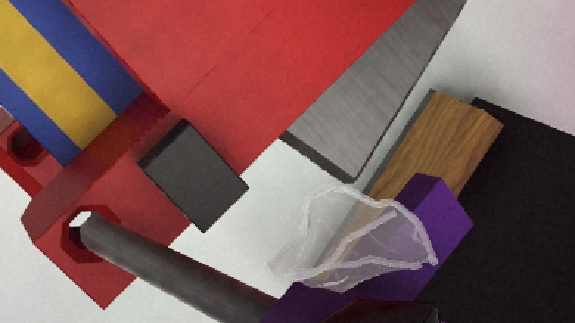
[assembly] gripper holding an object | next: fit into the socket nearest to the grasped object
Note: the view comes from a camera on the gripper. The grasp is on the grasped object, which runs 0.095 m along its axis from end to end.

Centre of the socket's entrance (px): (91, 234)
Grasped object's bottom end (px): (85, 227)
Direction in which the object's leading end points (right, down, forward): [-0.46, -0.07, 0.88]
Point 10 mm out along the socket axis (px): (105, 254)
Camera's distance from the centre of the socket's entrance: 19.7 cm
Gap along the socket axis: 1.8 mm
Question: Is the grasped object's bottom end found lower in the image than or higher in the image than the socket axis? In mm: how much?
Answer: Higher, 2.1 mm
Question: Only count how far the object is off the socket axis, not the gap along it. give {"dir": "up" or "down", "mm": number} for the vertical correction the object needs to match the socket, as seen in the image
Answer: {"dir": "down", "mm": 2.1}
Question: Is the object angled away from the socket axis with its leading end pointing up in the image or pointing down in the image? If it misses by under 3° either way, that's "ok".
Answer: Down
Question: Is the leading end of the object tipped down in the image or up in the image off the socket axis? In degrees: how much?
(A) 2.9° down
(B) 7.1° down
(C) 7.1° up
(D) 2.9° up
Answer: B
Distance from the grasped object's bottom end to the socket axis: 2.6 mm
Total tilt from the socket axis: 12.3°
